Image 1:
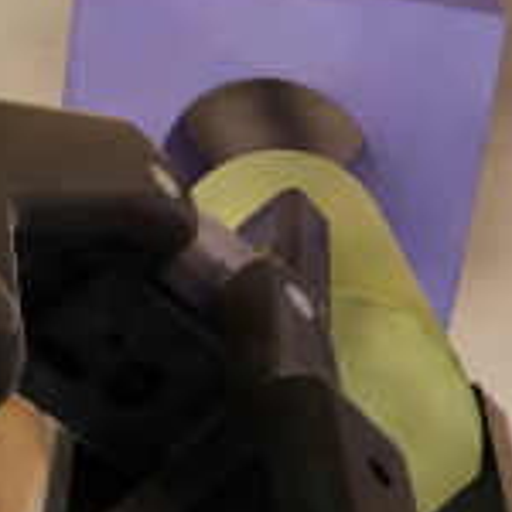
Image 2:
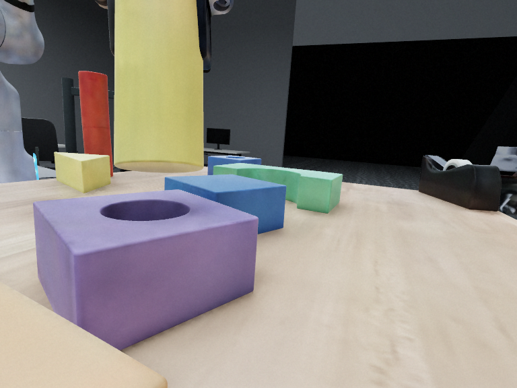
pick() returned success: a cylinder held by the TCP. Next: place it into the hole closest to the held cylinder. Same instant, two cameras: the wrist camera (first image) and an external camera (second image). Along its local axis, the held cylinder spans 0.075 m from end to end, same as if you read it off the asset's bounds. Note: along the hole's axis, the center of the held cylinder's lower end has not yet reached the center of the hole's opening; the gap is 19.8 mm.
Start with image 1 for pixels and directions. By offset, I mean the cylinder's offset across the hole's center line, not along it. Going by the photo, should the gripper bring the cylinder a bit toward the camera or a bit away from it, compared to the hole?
A bit toward the camera, 5.3 mm.
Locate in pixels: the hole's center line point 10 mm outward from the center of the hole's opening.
(262, 203)
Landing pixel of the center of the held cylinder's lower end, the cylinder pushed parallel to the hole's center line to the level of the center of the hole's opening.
(284, 208)
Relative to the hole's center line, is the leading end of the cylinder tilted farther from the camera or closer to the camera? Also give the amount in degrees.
12.5° farther
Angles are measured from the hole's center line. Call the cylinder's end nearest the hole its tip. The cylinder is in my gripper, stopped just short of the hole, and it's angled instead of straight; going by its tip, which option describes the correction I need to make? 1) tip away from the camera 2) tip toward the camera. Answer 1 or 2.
2
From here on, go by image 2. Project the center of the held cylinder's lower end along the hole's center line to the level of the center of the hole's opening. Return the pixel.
(160, 210)
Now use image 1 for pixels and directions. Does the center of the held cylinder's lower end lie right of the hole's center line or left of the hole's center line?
right
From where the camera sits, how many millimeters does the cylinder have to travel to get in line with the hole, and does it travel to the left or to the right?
4.0 mm, to the left
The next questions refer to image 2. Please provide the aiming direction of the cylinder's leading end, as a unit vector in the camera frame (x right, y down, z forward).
[0.01, 1.00, -0.04]
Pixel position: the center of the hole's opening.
(147, 208)
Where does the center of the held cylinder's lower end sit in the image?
(160, 168)
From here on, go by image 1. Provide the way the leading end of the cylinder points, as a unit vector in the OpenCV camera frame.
[-0.13, -0.07, 0.99]
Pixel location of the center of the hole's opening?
(266, 179)
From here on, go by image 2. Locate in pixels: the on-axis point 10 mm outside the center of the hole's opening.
(147, 188)
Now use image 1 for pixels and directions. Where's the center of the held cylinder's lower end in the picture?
(277, 261)
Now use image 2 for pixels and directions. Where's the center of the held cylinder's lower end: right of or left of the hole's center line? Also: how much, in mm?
5.9 mm right
